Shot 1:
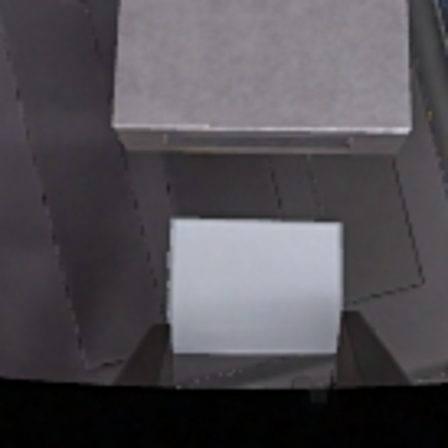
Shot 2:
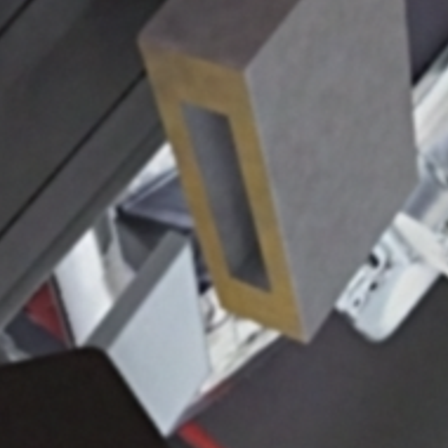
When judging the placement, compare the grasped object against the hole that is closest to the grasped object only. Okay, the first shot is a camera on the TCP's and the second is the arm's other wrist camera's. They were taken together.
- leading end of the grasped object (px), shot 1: (256, 221)
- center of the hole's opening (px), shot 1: (257, 142)
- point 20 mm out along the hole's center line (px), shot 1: (256, 258)
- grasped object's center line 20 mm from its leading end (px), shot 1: (256, 348)
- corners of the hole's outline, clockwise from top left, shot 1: (163, 135), (352, 138), (348, 148), (166, 146)
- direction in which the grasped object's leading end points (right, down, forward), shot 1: [0.00, -0.96, 0.26]
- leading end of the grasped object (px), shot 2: (192, 306)
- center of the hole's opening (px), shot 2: (229, 204)
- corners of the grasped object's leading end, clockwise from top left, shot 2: (169, 229), (189, 238), (212, 371), (195, 363)
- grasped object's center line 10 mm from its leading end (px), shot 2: (144, 372)
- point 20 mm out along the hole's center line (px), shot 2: (135, 326)
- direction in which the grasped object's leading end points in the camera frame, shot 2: [0.55, -0.76, 0.35]
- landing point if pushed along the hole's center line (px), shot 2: (260, 215)
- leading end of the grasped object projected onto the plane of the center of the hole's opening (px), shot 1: (258, 134)
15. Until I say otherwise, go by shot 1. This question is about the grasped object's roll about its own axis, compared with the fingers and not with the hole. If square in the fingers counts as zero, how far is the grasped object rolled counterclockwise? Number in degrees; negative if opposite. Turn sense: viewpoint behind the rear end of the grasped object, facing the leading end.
-7
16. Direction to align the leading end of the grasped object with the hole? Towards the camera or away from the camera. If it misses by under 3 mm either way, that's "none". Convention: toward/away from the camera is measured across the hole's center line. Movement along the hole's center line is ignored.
away
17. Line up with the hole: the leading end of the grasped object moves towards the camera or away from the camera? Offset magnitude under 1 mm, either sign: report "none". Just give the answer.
away
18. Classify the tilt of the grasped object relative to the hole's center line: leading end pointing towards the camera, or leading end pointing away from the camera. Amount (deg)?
0°
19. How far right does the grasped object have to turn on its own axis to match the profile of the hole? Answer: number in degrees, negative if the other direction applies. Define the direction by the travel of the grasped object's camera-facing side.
-8
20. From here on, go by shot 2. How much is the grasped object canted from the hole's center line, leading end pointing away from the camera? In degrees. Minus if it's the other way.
0
